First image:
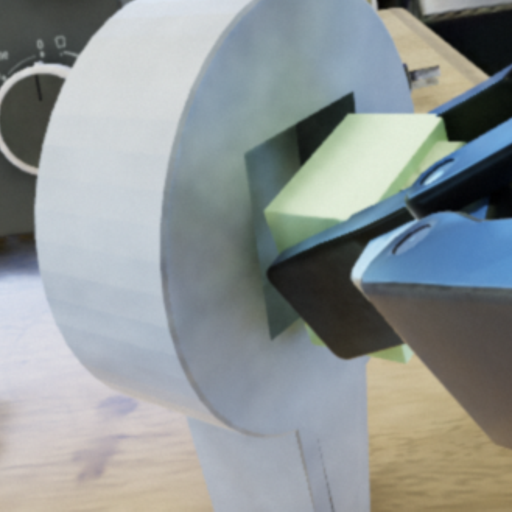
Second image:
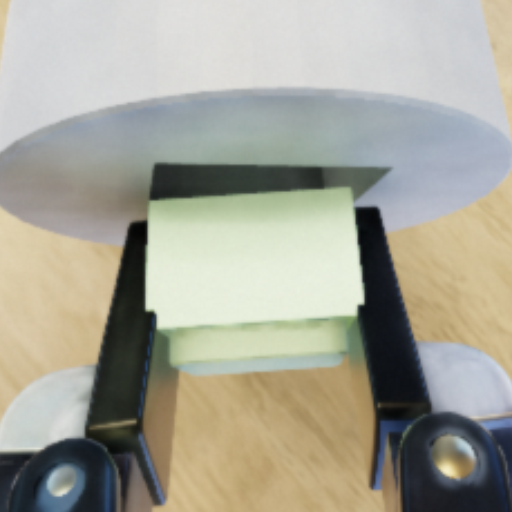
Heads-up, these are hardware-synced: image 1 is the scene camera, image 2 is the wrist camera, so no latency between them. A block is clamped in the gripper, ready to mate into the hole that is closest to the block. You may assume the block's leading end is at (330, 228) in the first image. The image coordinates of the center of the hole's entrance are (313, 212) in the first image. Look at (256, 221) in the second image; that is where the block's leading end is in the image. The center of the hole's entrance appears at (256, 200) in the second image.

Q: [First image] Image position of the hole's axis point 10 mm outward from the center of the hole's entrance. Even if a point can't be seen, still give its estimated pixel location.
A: (360, 218)
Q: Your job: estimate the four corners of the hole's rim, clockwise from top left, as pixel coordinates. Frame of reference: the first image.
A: (243, 153), (353, 90), (369, 260), (270, 341)
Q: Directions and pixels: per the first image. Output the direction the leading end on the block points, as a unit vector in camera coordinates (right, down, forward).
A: [-0.71, -0.09, 0.70]
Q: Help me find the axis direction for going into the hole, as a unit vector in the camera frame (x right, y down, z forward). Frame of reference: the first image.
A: [-0.72, -0.12, 0.69]
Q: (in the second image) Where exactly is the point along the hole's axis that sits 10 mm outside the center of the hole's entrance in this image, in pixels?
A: (259, 257)
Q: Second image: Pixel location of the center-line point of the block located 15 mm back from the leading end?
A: (260, 308)
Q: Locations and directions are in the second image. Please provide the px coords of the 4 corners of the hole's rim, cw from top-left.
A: (153, 163), (394, 167), (327, 225), (145, 226)
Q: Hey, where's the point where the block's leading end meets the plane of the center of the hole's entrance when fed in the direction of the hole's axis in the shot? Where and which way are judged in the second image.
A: (255, 204)
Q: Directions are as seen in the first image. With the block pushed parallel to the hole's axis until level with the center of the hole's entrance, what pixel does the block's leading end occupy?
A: (316, 226)
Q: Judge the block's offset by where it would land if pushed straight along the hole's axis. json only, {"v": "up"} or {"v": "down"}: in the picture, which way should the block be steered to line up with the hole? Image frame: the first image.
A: {"v": "up"}
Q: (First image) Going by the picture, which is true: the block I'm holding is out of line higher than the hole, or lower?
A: lower
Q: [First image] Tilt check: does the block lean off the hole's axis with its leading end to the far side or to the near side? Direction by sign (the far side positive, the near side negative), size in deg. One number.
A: 1
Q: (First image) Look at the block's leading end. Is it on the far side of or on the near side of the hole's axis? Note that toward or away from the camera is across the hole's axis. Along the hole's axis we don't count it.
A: Far side
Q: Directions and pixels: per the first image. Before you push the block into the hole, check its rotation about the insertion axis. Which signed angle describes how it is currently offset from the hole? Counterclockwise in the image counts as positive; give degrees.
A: +14°
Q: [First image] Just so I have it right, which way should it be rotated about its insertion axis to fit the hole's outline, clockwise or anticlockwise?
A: Clockwise
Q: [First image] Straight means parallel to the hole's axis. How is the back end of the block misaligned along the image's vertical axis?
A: Tilted up
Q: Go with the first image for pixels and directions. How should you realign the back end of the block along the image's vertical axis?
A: Tilt it down
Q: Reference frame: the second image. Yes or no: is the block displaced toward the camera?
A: No
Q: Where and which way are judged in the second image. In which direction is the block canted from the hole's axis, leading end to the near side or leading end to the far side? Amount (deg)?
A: 2° to the far side
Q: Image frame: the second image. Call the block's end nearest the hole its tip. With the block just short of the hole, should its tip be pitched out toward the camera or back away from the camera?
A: Out toward the camera
